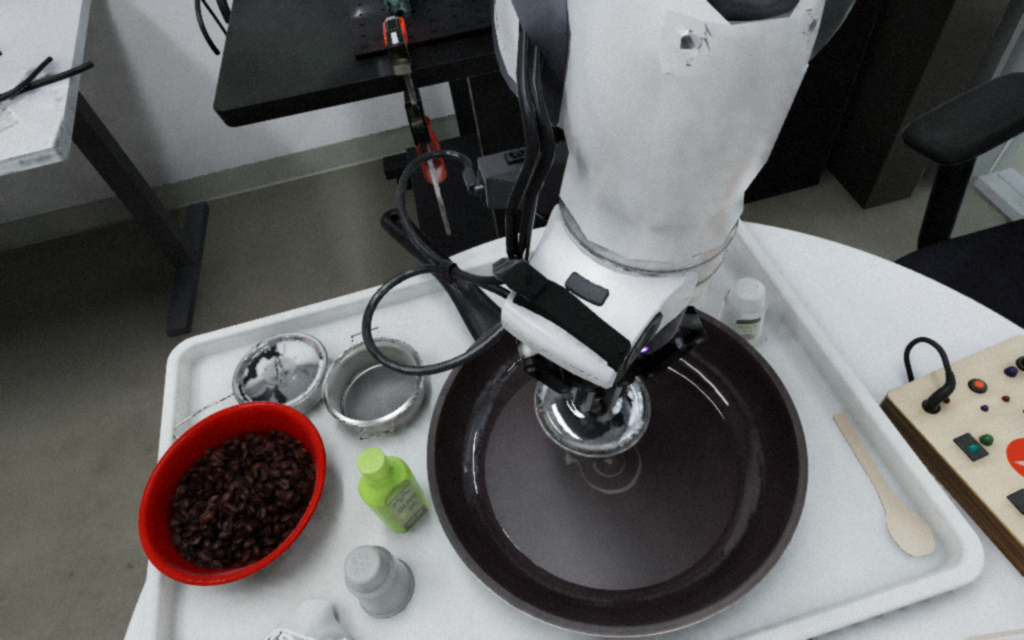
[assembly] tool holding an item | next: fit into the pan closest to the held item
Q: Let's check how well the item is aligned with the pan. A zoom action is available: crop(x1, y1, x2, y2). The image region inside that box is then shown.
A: crop(320, 30, 930, 640)
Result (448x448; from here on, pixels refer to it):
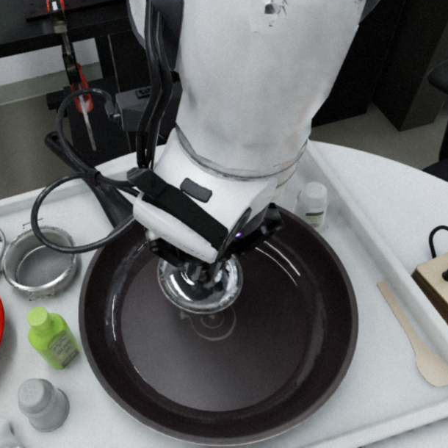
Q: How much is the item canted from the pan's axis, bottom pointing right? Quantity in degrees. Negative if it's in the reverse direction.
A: -7
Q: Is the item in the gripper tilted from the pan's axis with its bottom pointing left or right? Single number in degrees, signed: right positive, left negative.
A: -7
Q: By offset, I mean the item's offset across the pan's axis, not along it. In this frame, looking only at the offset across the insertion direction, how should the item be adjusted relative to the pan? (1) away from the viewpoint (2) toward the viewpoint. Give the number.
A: 2
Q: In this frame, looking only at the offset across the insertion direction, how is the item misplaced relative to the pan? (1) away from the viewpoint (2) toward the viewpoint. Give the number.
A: 1
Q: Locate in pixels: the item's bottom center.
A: (199, 274)
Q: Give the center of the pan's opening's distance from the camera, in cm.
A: 53.8 cm
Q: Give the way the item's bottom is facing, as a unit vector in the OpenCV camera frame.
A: [-0.01, 0.57, 0.82]
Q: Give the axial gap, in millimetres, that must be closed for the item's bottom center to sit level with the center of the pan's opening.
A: 31.4 mm
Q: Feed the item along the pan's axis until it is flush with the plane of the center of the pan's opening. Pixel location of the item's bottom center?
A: (200, 287)
